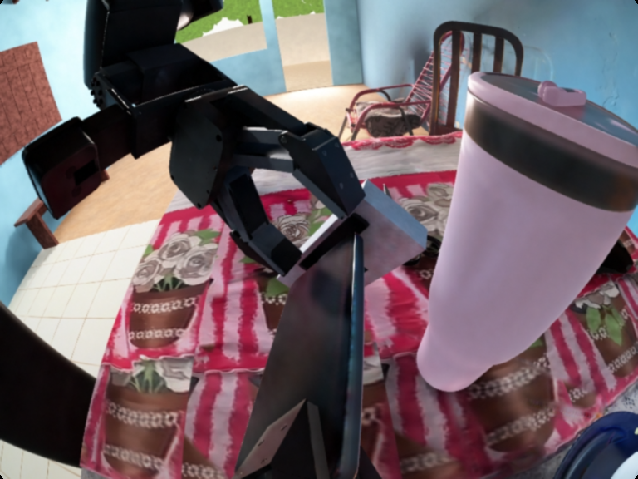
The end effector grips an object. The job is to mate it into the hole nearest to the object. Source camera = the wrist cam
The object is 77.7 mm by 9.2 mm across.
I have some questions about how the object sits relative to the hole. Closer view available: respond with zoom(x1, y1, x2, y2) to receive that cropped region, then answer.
zoom(170, 160, 470, 460)
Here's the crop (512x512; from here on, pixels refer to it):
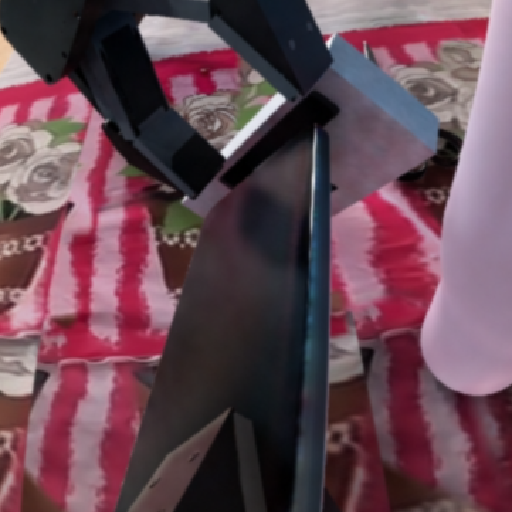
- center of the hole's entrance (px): (272, 150)
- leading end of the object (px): (263, 172)
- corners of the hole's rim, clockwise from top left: (220, 178), (310, 93), (338, 114), (243, 193)
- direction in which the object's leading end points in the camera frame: [0.13, -0.51, 0.85]
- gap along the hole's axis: 12 mm
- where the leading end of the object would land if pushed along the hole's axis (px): (272, 154)
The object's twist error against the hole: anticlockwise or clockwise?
The twist error is clockwise.
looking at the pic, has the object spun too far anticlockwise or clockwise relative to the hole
clockwise
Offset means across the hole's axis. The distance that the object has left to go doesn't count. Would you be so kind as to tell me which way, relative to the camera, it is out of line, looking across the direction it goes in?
Away from the camera
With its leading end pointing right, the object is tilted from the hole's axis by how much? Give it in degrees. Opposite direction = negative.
-8.0
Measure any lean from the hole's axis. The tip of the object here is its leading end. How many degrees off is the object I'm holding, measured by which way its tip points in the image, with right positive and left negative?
-8.0°
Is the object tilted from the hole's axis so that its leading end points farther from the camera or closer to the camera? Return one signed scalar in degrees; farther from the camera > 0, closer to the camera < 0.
16.7
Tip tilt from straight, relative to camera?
16.7° away from the camera.
